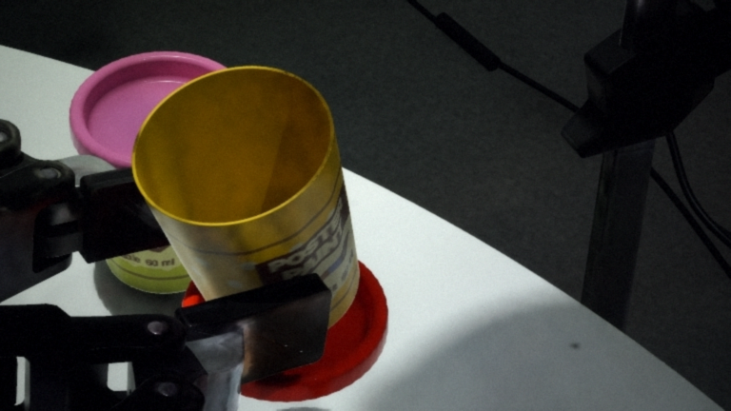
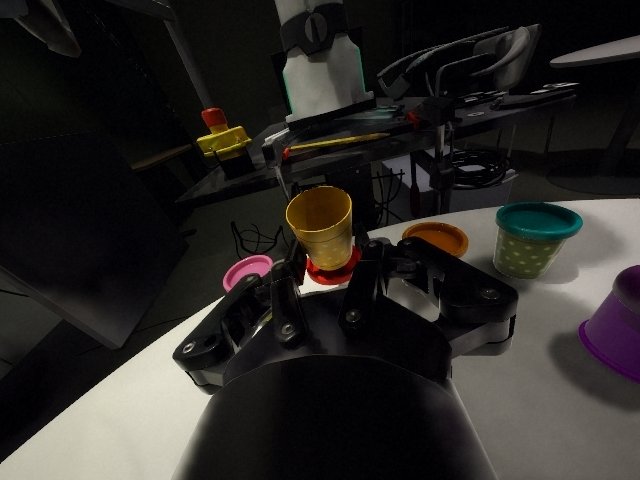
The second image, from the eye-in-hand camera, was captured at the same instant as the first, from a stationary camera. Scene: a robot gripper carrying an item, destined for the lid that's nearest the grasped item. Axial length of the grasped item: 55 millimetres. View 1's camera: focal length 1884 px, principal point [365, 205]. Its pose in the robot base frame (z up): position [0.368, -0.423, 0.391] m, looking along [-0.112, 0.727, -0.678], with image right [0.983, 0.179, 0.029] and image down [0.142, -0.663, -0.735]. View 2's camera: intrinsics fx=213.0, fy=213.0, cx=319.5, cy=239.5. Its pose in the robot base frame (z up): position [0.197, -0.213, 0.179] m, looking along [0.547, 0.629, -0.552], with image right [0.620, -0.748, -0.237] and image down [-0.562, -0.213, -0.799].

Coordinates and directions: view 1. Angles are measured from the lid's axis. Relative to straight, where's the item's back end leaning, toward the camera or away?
It's leaning toward the camera.

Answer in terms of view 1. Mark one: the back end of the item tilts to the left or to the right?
left

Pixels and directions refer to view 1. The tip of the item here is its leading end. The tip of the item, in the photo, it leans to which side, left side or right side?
right

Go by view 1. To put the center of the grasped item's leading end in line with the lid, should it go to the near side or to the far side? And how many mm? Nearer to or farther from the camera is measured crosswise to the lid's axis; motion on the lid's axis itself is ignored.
Near side, 0.7 mm

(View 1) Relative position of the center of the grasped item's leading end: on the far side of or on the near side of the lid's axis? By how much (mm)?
Far side, 0.7 mm

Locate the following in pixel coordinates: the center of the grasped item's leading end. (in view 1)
[286, 286]

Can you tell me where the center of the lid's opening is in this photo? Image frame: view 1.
[284, 307]

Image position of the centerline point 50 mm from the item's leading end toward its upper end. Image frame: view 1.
[237, 158]

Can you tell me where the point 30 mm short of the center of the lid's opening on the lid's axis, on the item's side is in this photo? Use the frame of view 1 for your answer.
[284, 218]

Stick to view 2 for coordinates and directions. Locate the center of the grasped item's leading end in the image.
[331, 253]

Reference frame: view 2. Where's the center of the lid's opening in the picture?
[333, 259]

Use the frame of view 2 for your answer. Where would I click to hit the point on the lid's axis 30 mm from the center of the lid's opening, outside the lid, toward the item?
[325, 231]

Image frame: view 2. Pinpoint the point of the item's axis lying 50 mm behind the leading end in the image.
[319, 212]

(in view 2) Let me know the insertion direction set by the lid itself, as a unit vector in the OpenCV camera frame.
[0.24, 0.80, 0.55]

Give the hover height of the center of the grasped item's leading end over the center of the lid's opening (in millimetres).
6.6 mm

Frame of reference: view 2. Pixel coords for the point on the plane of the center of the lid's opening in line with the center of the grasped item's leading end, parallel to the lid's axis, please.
[332, 258]

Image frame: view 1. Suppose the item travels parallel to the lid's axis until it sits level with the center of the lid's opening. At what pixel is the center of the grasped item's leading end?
[286, 305]
